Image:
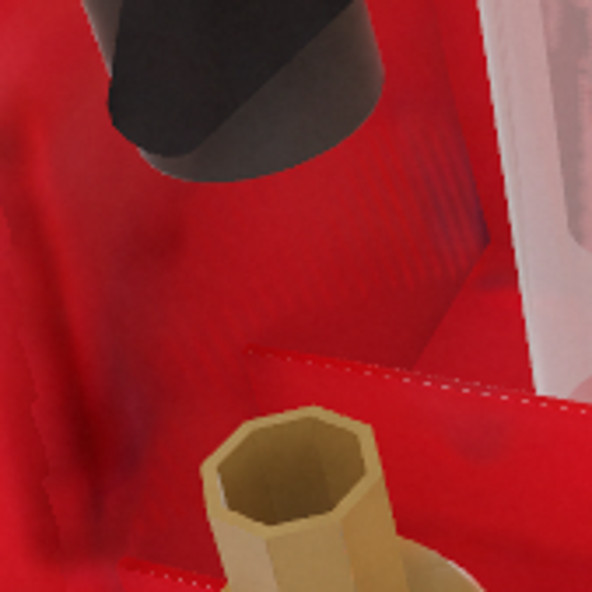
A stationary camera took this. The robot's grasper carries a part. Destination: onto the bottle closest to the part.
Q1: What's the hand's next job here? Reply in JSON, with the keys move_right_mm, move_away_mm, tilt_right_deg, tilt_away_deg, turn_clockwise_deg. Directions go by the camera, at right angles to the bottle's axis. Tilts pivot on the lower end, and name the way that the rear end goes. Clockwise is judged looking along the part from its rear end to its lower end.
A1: {"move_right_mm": -5.1, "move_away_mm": -8.5, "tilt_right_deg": 4, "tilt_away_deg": -2, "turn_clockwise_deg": 0}
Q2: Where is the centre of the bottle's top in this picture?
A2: (291, 470)
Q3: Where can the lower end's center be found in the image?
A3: (262, 113)
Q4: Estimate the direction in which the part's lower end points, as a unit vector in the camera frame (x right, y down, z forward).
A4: [0.25, 0.77, 0.59]
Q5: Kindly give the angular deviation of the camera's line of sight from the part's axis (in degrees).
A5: 61 deg
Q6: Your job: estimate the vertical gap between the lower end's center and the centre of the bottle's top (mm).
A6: 32.5 mm
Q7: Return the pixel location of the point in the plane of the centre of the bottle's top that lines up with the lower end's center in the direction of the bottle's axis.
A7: (329, 399)
